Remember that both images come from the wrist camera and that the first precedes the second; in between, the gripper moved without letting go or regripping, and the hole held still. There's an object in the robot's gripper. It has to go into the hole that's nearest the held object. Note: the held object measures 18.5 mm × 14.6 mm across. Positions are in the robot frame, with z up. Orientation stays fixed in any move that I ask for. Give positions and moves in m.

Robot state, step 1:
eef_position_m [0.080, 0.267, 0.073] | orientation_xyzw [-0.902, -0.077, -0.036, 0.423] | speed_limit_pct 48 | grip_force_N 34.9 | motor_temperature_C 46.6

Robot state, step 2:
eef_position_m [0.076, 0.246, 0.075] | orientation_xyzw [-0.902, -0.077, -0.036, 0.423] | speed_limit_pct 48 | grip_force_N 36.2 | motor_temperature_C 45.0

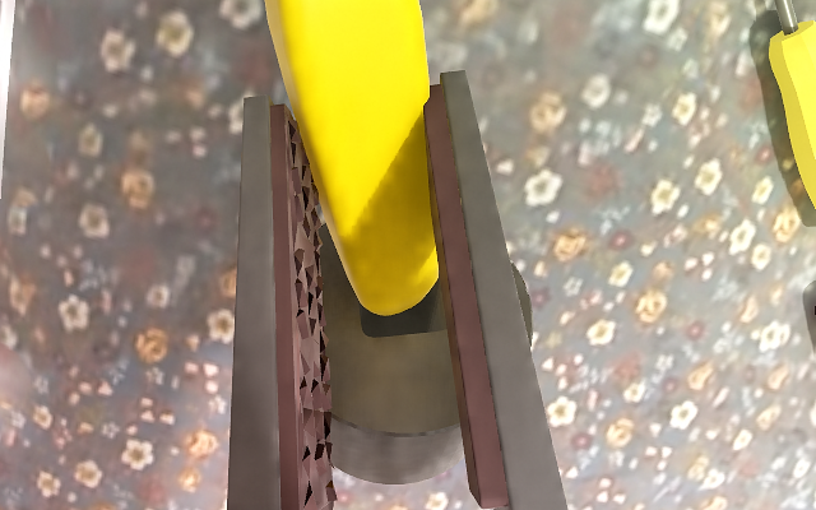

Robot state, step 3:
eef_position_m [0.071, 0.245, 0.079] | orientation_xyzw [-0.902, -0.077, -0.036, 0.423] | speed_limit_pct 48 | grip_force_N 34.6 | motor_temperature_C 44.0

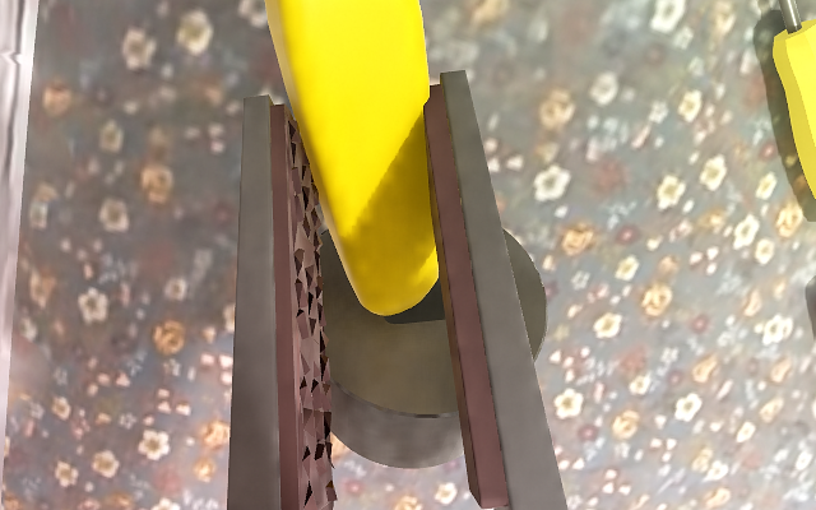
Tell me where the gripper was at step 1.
[0.080, 0.267, 0.073]
